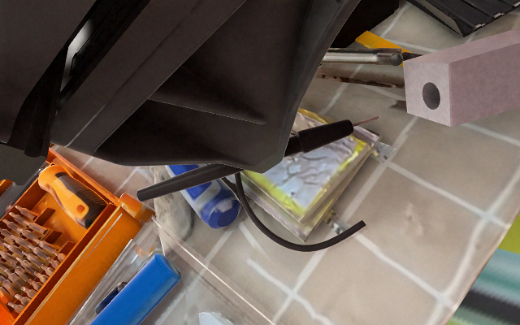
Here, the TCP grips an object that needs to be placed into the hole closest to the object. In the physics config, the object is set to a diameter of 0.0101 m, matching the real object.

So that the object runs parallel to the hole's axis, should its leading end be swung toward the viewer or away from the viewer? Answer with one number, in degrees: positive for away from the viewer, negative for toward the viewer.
4

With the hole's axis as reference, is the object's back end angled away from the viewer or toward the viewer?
Away

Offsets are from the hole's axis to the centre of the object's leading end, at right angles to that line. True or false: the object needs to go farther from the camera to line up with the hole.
False

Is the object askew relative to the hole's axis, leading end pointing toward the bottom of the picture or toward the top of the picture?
Up

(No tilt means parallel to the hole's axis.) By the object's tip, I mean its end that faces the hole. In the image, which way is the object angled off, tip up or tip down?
Tip up

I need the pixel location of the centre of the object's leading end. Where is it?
(380, 116)

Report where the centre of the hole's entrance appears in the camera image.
(430, 96)

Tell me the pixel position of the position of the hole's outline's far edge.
(423, 98)

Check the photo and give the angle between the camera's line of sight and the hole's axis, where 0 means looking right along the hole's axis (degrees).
58°

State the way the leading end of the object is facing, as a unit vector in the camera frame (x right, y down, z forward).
[0.95, -0.31, -0.05]

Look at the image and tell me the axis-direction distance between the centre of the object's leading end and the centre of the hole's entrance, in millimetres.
17.9 mm

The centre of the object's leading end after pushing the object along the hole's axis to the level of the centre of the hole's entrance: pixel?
(420, 104)

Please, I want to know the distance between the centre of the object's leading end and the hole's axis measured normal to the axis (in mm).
9.1 mm
